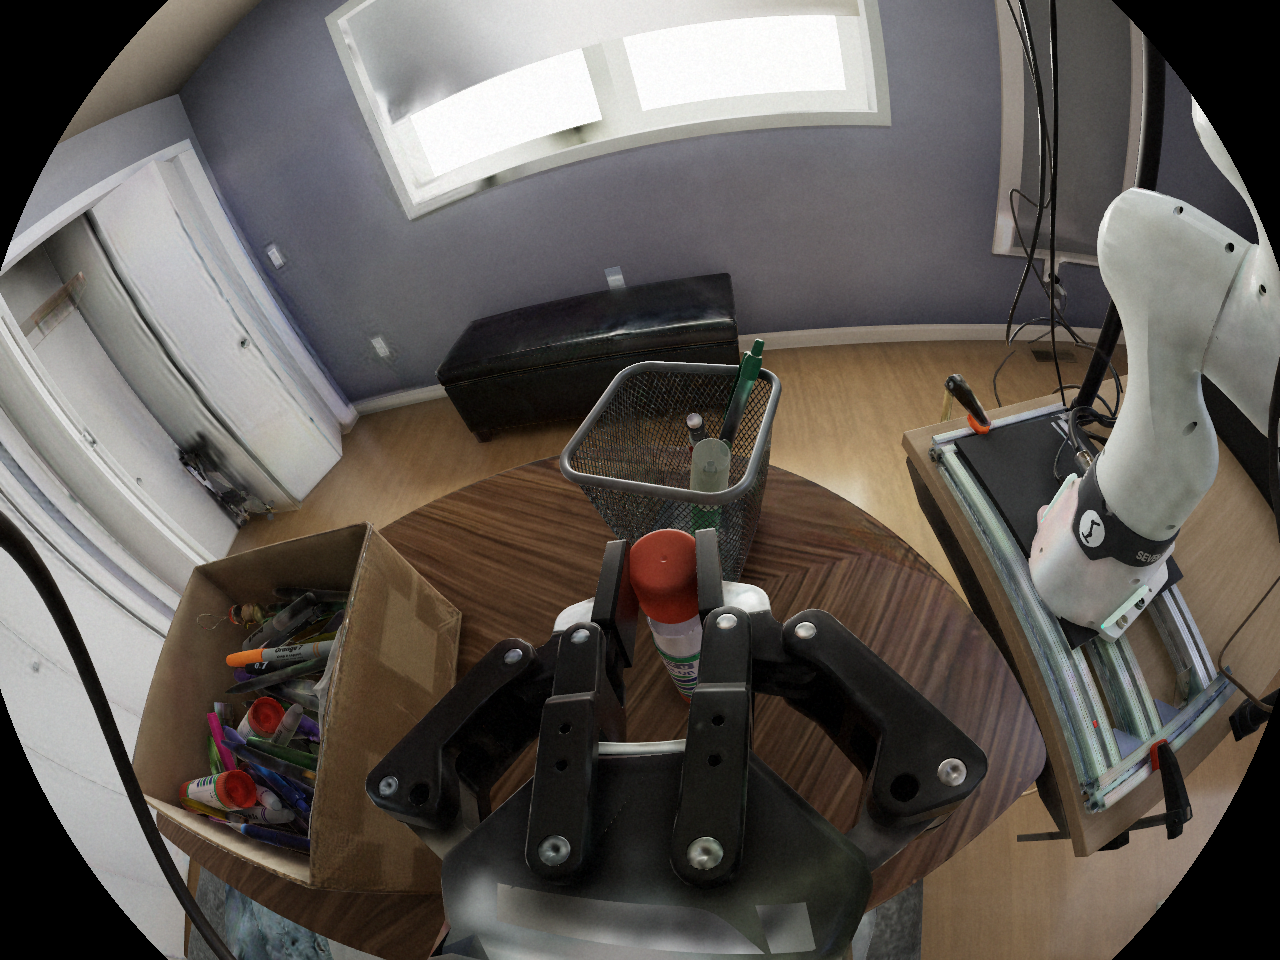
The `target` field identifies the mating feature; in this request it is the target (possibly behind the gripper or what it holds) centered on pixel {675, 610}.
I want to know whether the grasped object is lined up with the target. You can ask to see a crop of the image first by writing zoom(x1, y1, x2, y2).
zoom(610, 530, 730, 650)
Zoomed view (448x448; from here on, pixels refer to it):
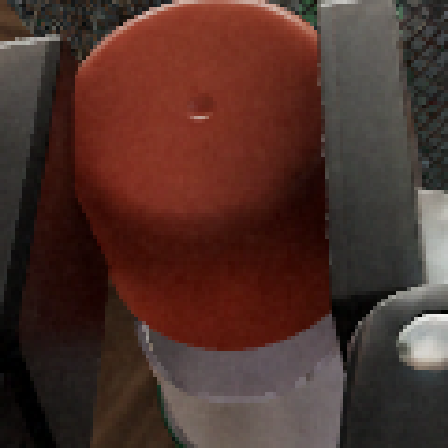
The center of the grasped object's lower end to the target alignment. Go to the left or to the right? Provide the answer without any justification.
Left
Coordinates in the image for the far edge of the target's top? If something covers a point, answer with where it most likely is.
[213, 210]
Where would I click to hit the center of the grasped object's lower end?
[238, 229]
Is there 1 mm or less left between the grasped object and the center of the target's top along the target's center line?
No
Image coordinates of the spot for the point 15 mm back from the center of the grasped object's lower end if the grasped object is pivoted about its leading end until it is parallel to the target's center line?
[212, 149]
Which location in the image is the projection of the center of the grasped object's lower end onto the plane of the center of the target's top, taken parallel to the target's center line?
[262, 299]
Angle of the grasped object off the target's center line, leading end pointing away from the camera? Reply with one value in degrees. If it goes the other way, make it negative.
-1
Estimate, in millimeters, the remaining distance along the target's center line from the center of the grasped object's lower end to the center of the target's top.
15.3 mm
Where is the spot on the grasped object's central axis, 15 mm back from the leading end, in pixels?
[212, 147]
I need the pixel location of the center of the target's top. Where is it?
[244, 302]
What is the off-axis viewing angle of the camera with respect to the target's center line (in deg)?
28
